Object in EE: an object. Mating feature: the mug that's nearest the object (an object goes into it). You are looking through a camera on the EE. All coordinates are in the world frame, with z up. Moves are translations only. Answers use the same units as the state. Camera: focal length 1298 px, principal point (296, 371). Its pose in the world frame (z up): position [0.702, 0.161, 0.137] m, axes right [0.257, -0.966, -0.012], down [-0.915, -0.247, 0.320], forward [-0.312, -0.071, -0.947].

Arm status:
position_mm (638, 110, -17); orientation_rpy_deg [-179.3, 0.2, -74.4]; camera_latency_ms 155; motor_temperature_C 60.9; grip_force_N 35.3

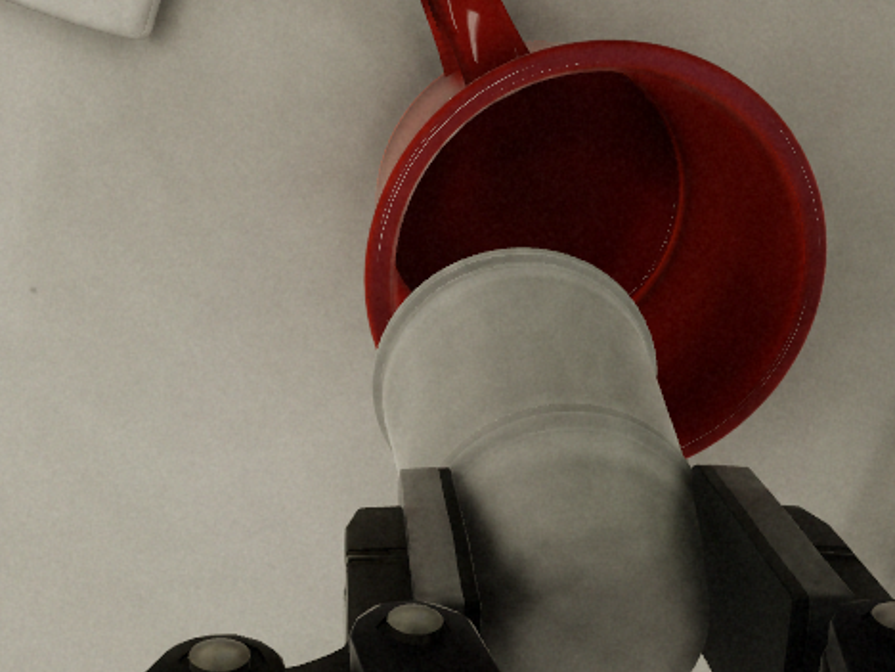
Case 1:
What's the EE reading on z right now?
-17
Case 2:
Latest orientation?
[-179.3, 0.2, -74.4]
